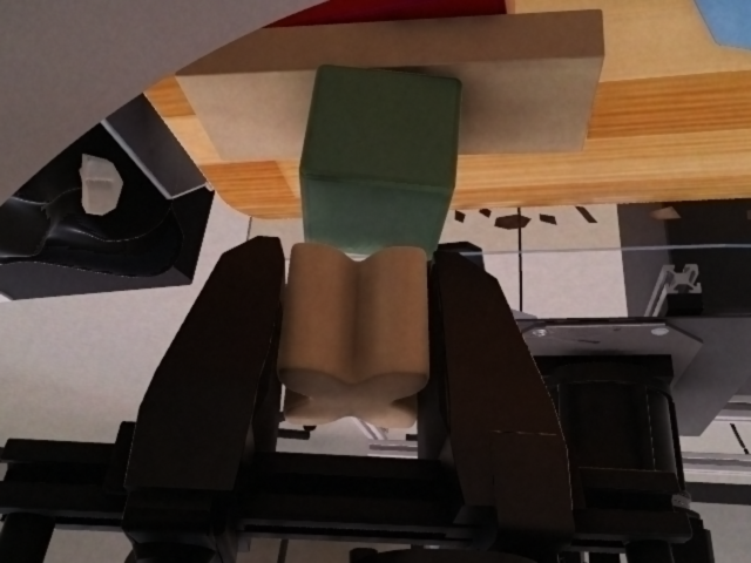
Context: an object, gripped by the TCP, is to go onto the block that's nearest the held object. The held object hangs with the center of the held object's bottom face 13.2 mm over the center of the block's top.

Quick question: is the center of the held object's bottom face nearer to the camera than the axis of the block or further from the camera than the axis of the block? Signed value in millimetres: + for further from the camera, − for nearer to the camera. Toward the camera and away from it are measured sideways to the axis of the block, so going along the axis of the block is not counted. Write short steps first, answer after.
Leading end at (357, 280), block at (371, 224)
Gap along the axis ≈ 13.2 mm
Pushed straight on, it lands at (363, 222)
Its miss has a component of 0.5 px nearer to the camera
Scale that way ≈ 2.64 px/mm
Offset = 0.5 / 2.64 = 0.2 mm
Answer: -0.2
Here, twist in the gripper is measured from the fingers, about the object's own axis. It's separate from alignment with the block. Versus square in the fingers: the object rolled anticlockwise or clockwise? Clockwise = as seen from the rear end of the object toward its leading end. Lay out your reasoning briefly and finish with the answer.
Across its leading end, its midline runs from (293, 277) to (420, 283)
Square in the fingers, that would run from (293, 276) to (419, 284)
So it's rolled about 2° anticlockwise
Answer: anticlockwise
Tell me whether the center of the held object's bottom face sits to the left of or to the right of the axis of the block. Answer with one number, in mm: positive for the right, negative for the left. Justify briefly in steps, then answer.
Leading end at (357, 280), block at (371, 224)
Gap along the axis ≈ 13.2 mm
Pushed straight on, it lands at (363, 222)
Its miss has a component of 7.8 px to the left
Scale that way ≈ 4.95 px/mm
Offset = 7.8 / 4.95 = 1.6 mm
Answer: -1.6
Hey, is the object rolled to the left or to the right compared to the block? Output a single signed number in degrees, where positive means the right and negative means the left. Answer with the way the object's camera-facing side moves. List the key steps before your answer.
Across its leading end, its midline runs from (293, 277) to (420, 283)
Matched to the block, that would run from (293, 276) to (420, 284)
So it's rolled about 1° to the left
Answer: -1
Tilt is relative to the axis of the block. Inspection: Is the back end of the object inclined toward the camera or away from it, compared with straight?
The back end is inclined 7° toward the camera.
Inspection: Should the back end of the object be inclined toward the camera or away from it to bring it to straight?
The back end should be inclined 7° away from the camera.
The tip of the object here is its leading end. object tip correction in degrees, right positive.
3
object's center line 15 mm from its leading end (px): (353, 349)
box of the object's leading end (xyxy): [290, 237, 428, 316]
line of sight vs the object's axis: 56°
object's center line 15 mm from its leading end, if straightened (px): (348, 353)
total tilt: 8°
